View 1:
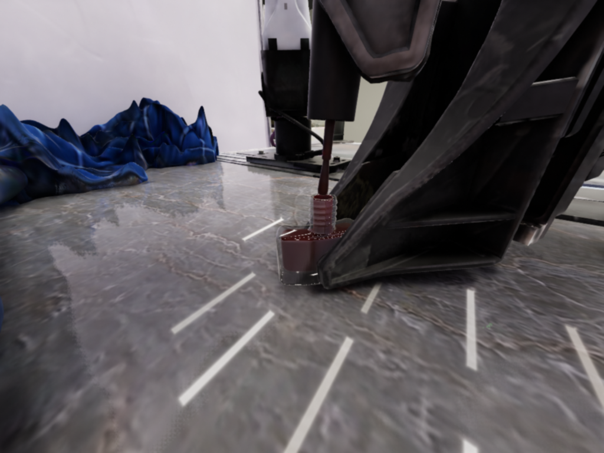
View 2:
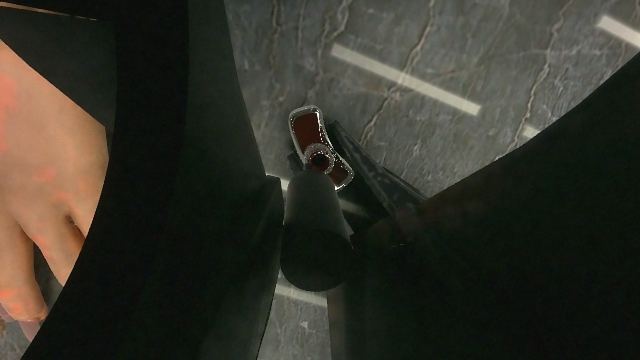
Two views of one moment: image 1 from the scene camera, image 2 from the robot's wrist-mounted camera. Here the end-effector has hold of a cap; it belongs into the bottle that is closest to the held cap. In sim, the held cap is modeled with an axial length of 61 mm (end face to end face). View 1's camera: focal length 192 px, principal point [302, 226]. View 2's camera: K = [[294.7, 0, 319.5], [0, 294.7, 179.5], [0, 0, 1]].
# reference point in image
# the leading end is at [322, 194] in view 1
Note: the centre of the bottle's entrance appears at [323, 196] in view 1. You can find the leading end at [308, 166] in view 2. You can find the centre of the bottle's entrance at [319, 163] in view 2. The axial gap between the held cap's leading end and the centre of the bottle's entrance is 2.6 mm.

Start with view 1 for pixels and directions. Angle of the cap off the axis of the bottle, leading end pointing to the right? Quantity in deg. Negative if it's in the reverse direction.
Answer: -3
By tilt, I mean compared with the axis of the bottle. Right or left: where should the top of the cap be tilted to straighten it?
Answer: left
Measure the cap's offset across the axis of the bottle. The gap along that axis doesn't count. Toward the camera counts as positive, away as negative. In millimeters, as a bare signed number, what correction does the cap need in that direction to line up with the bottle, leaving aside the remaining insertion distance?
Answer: -4.6
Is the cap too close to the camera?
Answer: Yes.
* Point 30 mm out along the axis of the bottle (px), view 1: [326, 111]
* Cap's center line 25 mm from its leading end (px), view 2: [310, 191]
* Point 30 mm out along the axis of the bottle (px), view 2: [325, 187]
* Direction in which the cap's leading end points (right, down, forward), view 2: [-0.06, -0.36, 0.93]
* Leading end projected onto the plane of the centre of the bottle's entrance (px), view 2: [308, 164]
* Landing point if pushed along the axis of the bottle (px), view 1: [322, 200]
